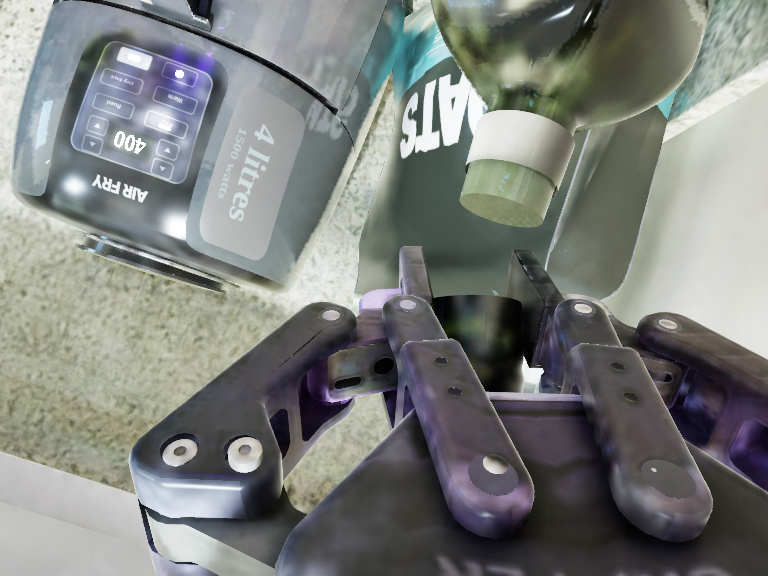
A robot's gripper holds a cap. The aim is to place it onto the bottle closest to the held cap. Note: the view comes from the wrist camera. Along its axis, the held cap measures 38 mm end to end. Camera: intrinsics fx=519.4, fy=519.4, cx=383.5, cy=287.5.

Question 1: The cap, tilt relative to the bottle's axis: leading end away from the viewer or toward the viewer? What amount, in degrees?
Away, 5°

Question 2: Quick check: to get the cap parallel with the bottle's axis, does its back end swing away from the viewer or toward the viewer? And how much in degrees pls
Away, 5°

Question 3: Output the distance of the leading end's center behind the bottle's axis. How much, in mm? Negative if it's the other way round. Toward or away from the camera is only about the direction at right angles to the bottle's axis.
-5

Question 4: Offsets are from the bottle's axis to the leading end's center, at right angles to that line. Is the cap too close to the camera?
Yes.

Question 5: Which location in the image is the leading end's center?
(469, 305)

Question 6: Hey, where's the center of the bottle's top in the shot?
(500, 211)

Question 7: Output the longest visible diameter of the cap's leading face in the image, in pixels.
103 px

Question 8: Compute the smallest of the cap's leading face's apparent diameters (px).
19 px

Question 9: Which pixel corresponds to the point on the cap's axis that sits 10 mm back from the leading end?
(470, 338)

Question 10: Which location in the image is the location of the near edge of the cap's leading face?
(471, 294)

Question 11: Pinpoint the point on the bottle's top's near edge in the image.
(504, 197)

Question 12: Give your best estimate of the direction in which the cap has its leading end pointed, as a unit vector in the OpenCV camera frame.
[0.03, -0.98, 0.22]

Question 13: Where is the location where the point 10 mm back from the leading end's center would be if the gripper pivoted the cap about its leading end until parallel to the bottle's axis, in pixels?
(459, 336)

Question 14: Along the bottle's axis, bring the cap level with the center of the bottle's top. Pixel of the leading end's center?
(501, 206)

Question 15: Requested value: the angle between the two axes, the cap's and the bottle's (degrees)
19°
